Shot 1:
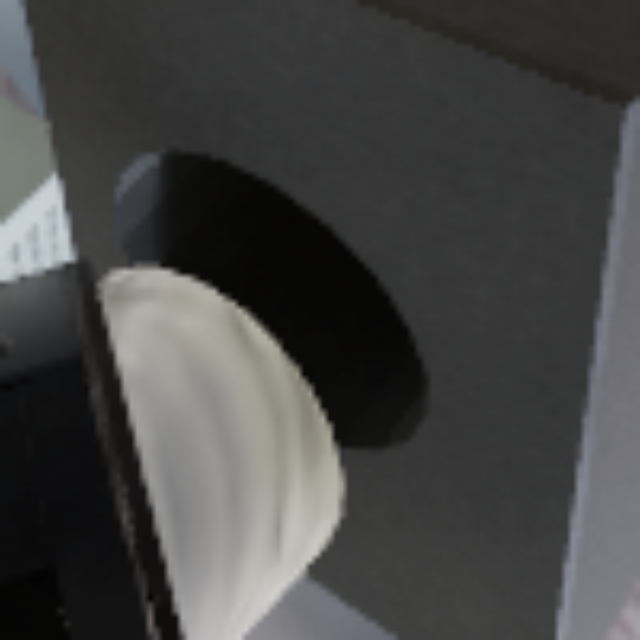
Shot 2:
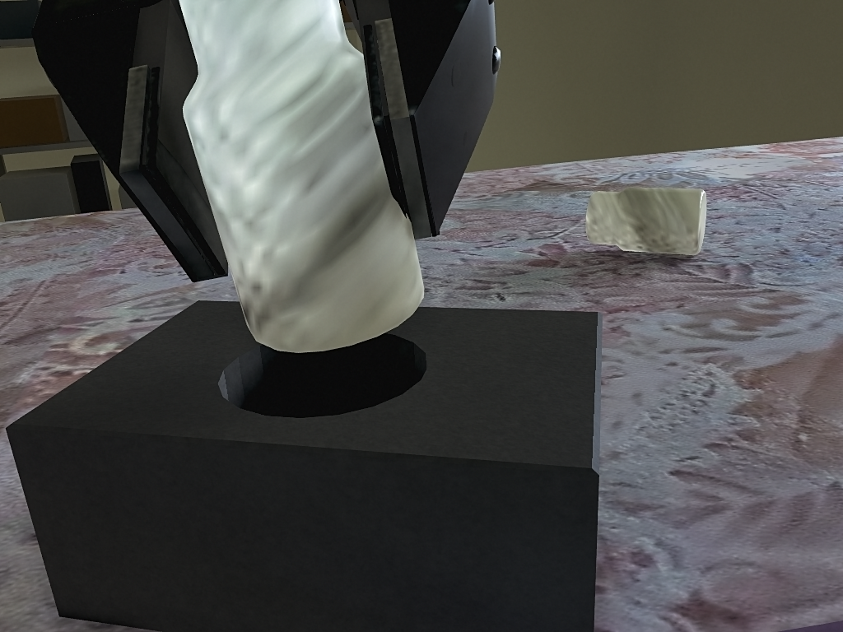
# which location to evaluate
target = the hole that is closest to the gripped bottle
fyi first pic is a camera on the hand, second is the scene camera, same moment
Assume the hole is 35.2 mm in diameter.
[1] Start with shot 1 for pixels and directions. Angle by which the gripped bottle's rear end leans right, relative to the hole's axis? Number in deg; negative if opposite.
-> -6
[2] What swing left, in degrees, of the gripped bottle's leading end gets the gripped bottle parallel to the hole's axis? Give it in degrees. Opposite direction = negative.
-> 6
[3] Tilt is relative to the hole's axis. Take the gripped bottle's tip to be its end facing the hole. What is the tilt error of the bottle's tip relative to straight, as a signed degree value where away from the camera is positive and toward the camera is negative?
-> +5°
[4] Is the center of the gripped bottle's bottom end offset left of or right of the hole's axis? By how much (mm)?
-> Right, 3 mm
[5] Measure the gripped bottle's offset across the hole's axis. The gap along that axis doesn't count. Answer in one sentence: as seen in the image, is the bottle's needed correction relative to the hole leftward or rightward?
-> Its needed correction is leftward.
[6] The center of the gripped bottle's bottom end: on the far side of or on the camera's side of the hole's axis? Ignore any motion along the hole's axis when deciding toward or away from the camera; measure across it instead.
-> Far side
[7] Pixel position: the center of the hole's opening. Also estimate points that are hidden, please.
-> (260, 304)
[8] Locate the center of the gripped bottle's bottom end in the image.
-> (222, 397)
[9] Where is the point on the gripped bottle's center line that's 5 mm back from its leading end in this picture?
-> (185, 431)
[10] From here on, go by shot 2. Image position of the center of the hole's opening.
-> (324, 367)
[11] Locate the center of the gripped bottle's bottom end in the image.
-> (340, 318)
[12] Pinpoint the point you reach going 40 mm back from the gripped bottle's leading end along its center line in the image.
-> (278, 72)
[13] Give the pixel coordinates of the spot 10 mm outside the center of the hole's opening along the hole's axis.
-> (318, 313)
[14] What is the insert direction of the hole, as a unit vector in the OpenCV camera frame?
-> [0.05, 0.94, 0.35]
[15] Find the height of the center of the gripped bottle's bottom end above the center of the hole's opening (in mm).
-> 9 mm
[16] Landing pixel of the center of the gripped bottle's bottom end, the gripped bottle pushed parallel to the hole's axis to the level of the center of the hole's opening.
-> (344, 364)
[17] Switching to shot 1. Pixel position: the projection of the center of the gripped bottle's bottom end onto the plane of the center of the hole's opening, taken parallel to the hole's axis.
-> (276, 332)
